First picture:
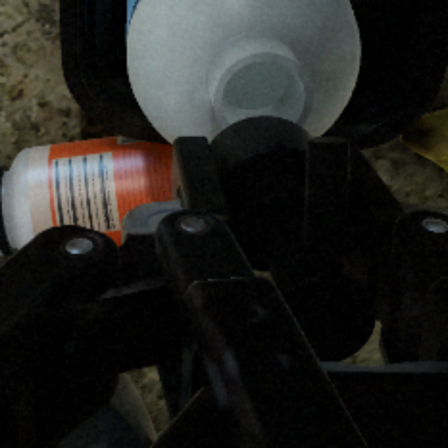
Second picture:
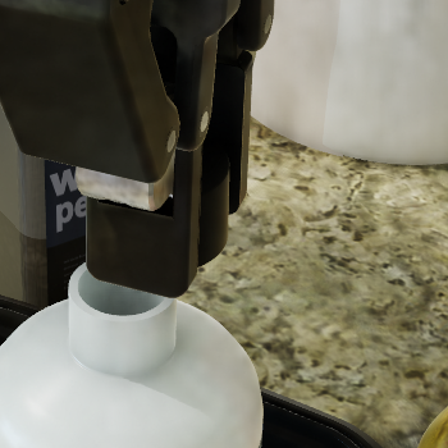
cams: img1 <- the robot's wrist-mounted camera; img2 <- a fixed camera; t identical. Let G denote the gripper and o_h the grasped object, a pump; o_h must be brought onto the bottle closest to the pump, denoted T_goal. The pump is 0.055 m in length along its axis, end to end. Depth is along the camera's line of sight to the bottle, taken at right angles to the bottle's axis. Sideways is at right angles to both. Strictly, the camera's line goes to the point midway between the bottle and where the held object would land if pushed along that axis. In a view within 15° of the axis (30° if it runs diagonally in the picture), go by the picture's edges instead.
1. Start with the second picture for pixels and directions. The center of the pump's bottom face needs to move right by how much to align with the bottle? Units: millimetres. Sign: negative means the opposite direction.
-8
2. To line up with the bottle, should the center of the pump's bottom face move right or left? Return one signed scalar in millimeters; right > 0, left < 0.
-8
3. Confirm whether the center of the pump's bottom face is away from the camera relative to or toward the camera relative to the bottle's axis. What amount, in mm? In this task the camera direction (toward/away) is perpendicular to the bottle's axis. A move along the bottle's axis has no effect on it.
7 mm toward
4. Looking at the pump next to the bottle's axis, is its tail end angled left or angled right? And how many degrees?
1° left
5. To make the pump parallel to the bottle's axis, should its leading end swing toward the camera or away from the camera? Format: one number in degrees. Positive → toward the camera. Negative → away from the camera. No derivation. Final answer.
-1
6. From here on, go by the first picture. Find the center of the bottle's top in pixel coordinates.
(263, 100)
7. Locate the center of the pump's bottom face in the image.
(261, 173)
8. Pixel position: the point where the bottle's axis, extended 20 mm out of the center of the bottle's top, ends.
(279, 132)
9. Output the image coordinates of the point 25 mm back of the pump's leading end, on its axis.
(284, 228)
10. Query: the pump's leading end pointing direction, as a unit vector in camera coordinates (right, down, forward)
[-0.02, -0.30, 0.95]
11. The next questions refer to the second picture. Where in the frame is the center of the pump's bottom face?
(162, 235)
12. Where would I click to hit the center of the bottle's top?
(123, 286)
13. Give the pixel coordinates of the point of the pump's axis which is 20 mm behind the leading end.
(163, 157)
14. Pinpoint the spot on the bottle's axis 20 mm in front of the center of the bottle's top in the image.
(123, 213)
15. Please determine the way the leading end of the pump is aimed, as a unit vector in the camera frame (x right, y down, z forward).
[-0.02, 0.82, 0.57]
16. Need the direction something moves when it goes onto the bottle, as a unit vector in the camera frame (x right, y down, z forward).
[-0.03, 0.81, 0.58]
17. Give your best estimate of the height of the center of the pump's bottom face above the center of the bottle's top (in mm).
19
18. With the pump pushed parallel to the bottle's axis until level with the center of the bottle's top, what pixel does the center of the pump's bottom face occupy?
(161, 305)
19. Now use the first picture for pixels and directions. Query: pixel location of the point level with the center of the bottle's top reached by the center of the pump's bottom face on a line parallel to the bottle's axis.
(248, 139)
